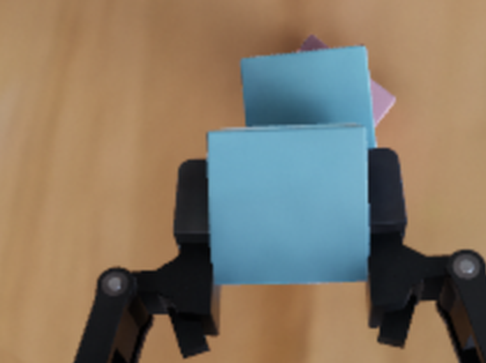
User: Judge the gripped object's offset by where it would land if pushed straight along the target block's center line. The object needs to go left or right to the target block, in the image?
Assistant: Right

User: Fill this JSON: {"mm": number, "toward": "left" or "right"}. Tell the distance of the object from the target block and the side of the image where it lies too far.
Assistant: {"mm": 3, "toward": "left"}

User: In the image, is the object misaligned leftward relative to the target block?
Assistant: Yes

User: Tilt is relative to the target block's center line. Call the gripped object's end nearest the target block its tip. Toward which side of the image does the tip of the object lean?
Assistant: Left

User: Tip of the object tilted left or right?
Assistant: Left

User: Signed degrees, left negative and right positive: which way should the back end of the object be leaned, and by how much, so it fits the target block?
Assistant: -4°

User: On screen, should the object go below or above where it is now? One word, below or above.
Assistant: above

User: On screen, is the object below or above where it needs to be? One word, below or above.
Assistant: below

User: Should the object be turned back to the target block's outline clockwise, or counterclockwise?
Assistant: counterclockwise

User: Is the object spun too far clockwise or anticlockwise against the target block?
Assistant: clockwise

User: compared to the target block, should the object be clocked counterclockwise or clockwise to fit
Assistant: counterclockwise
